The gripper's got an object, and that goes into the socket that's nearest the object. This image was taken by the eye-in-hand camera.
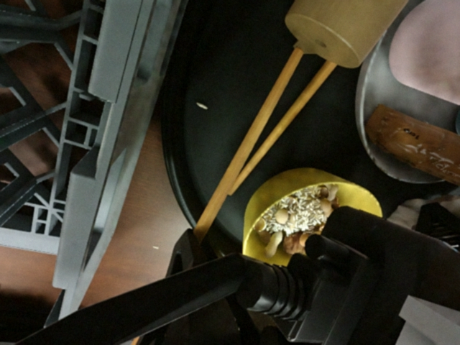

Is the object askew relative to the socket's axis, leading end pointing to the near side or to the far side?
Far side
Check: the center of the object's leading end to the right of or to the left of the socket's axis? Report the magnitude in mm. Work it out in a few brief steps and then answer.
Leading end at [299, 49], socket at [320, 43]
Gap along the axis ≈ 6.7 mm
Pushed straight in, it lands at [307, 38]
Its miss has a component of 14.1 px left
Scale that way ≈ 1.86 px/mm
Offset = 14.1 / 1.86 = 7.6 mm
So: 7.6 mm left
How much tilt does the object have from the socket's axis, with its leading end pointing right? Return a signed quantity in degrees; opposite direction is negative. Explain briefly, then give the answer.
Leading end at [299, 49]
50 mm back along its center line: [255, 129]
If it were straight, that would be at [250, 126]
The difference has a component of 6.9 px right
At about 1.66 px/mm, that's 6.9 / 1.66 = 4.2 mm
Its back end leans asin(4.2 / 50) = 5° that way, so its leading end points left
So: -5
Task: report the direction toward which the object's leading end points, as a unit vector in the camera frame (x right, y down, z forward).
[0.48, -0.87, -0.10]
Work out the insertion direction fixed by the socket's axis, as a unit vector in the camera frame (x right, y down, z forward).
[0.52, -0.78, -0.33]
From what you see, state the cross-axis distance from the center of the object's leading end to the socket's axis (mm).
9.2
